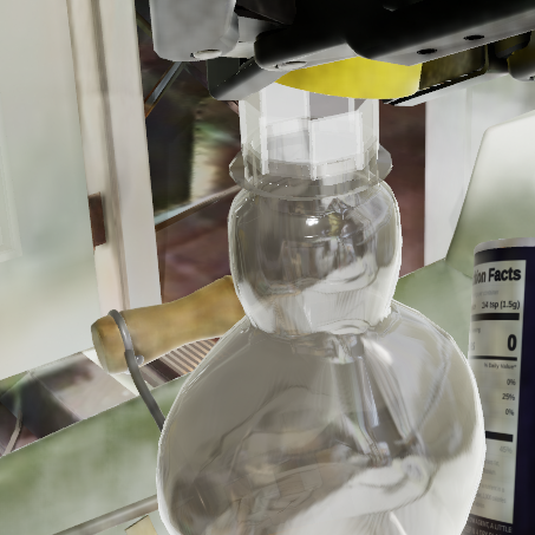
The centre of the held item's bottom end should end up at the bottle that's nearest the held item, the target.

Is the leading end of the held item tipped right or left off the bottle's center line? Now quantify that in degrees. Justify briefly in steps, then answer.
Leading end at (334, 77)
10 mm back along its center line: (341, 29)
If it were straight, that would be at (333, 30)
The difference has a component of 7.9 px right
At about 4.94 px/mm, that's 7.9 / 4.94 = 1.6 mm
Its tail end leans asin(1.6 / 10) = 9° that way, so its leading end points left
Answer: 9° left
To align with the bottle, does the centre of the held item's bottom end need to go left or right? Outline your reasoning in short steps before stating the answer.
Leading end at (334, 77), bottle at (308, 96)
Gap along the axis ≈ 4.8 mm
Pushed straight on, it lands at (334, 99)
Its miss has a component of 26.6 px right
Scale that way ≈ 4.8 px/mm
Offset = 26.6 / 4.8 = 5.5 mm
Answer: Left
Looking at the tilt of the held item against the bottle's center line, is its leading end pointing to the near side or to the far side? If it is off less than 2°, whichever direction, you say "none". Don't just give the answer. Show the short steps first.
If it were straight, the held item would be seen about 71° from end-on
It's seen about 78° from end-on
Its tail end leans 78 - 71 = 7° to the far side, so its leading end points to the near side
Answer: Near side
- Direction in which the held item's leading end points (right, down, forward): [-0.12, 0.96, 0.25]
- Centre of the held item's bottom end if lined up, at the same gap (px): (307, 75)
